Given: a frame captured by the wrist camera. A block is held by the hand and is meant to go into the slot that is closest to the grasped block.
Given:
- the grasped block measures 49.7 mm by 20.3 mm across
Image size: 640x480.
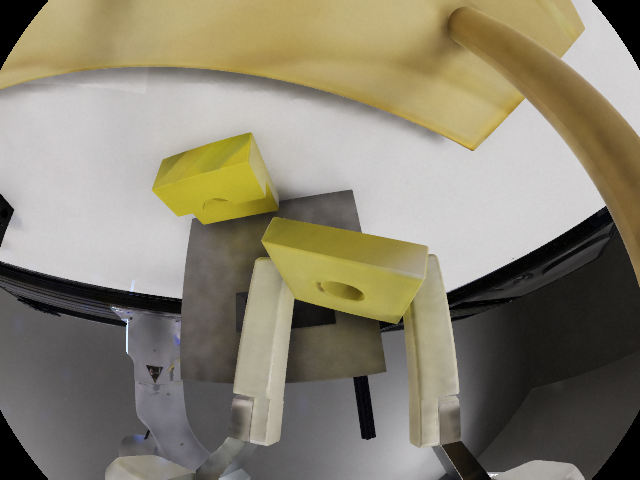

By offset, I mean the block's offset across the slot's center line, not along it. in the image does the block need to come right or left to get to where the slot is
left
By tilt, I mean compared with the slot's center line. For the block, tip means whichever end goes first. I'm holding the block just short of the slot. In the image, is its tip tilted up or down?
Down
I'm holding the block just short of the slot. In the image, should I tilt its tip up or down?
Up
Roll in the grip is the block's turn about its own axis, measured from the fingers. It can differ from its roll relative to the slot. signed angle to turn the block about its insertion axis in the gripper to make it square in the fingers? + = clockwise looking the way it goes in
-15.7°
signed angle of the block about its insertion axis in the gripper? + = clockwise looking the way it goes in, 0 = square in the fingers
+15.7°
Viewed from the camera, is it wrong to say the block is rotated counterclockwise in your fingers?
Yes
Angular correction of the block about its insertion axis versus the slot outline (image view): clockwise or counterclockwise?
counterclockwise
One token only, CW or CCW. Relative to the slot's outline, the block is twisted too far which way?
CW
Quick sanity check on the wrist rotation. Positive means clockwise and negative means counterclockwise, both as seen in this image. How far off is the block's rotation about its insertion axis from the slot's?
23.3°
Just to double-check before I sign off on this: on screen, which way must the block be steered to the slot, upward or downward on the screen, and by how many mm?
Downward, 6.3 mm
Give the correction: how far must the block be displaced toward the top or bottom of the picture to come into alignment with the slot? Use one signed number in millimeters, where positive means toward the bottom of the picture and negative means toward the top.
+6.3 mm
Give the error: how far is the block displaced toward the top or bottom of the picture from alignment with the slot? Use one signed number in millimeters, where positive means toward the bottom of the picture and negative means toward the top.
-6.3 mm
